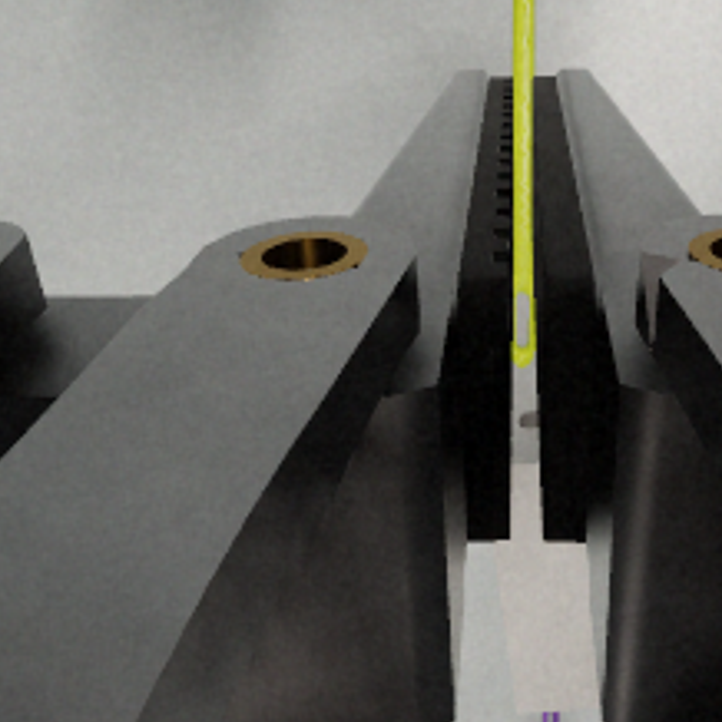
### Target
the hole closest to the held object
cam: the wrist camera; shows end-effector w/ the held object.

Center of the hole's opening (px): x=539, y=419
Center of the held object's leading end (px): x=522, y=366
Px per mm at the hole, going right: 7.0
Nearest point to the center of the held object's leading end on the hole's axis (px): x=534, y=379
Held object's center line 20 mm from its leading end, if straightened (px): x=507, y=237
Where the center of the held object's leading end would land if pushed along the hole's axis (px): x=526, y=405

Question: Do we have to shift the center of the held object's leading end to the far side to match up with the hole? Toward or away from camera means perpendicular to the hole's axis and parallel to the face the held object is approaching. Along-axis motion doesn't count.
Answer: No

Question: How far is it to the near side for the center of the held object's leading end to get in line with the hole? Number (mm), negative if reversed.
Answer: 4

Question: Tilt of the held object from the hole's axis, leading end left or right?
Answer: Left

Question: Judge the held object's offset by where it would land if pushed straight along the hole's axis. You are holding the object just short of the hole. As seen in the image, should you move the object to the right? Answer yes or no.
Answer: Yes

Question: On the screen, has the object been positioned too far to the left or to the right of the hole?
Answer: It has been positioned too far to the left.
